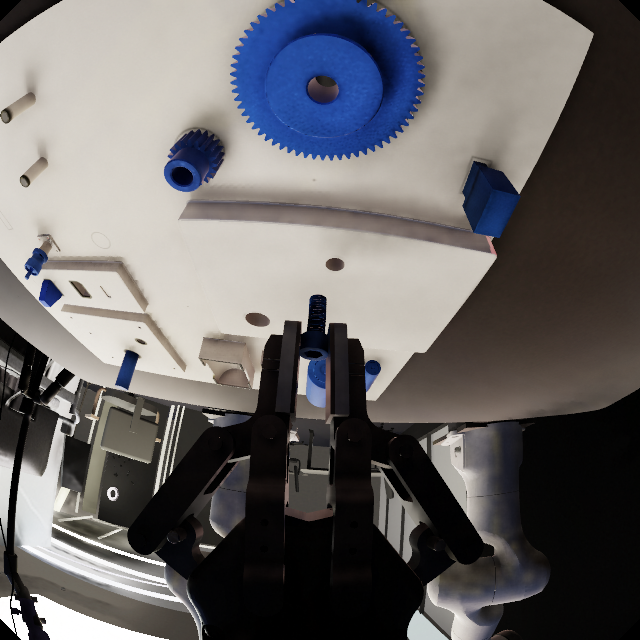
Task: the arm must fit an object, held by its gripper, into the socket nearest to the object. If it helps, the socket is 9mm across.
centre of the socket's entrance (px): x=335, y=264
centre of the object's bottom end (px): x=318, y=298
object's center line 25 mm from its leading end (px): x=314, y=347
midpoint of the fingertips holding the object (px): x=314, y=346
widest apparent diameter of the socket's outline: 19 px
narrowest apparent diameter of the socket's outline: 13 px
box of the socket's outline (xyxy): [325, 258, 344, 271]
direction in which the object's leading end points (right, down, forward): [0.06, -0.84, 0.53]
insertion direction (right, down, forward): [0.08, -0.85, 0.53]
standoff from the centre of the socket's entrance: 17.7 mm
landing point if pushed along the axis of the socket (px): x=321, y=269
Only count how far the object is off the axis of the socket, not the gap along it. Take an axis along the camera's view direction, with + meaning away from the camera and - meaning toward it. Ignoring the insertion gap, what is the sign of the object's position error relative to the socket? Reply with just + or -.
+
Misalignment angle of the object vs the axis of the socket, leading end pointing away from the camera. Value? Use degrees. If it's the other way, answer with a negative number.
0
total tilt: 1°
